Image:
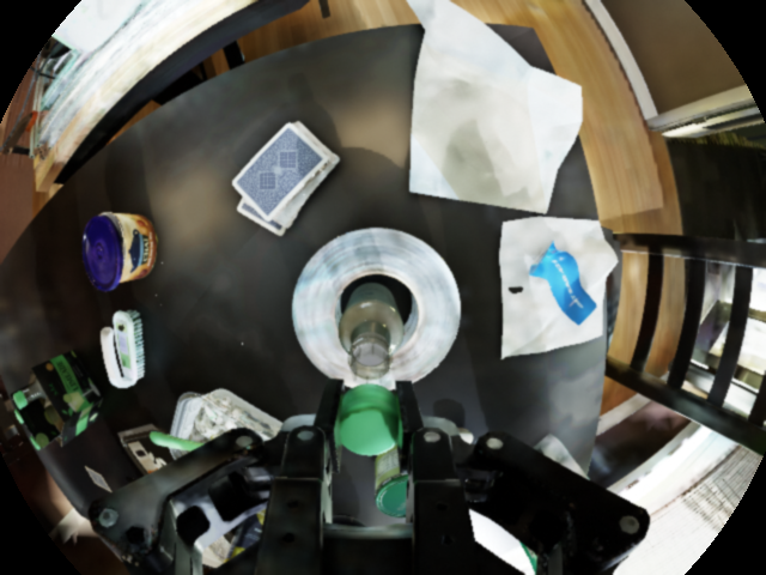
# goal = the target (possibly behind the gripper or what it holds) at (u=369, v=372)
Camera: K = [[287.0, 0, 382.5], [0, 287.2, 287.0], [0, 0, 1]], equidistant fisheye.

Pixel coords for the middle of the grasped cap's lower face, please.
(369, 407)
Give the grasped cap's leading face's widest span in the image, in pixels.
58
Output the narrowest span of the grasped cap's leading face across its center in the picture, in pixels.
46
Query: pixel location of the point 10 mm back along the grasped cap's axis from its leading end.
(369, 420)
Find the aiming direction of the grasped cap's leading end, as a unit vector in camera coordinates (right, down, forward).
[-0.04, -0.17, 0.98]
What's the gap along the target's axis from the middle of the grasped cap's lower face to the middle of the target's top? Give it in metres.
0.025 m
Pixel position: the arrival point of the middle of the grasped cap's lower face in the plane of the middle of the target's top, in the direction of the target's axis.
(369, 382)
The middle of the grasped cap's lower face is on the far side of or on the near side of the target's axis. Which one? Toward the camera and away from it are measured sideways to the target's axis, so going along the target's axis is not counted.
far side
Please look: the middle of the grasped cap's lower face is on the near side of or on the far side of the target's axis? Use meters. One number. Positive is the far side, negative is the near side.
+0.006
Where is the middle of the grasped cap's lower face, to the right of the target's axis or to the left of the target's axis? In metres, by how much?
0.000 m
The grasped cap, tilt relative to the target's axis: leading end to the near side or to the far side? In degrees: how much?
1° to the near side
